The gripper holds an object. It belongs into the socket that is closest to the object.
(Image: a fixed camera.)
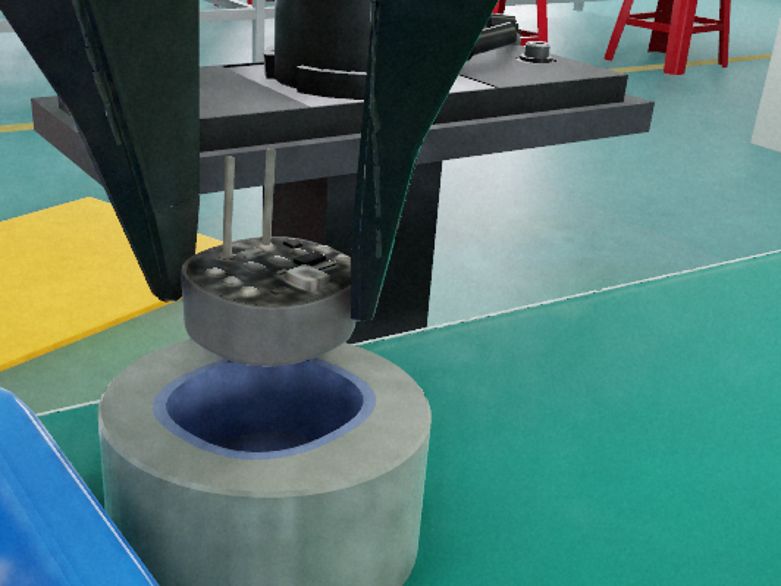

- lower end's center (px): [270, 330]
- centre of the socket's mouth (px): [265, 400]
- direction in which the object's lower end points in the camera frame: [-0.07, 0.86, 0.50]
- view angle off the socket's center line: 61.0°
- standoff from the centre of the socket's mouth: 6.1 mm
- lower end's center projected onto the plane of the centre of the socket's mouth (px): [269, 364]
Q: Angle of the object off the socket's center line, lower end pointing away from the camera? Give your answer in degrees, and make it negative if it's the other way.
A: 1.3
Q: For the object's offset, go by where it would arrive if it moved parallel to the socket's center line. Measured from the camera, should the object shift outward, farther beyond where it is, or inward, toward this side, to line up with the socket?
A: Inward
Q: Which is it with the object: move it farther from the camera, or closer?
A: Move it closer to the camera, 11.9 mm.
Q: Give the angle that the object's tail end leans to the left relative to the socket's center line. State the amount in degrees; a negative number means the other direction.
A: -2.1
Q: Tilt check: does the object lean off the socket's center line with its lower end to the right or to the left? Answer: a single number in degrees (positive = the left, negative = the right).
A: 2.1
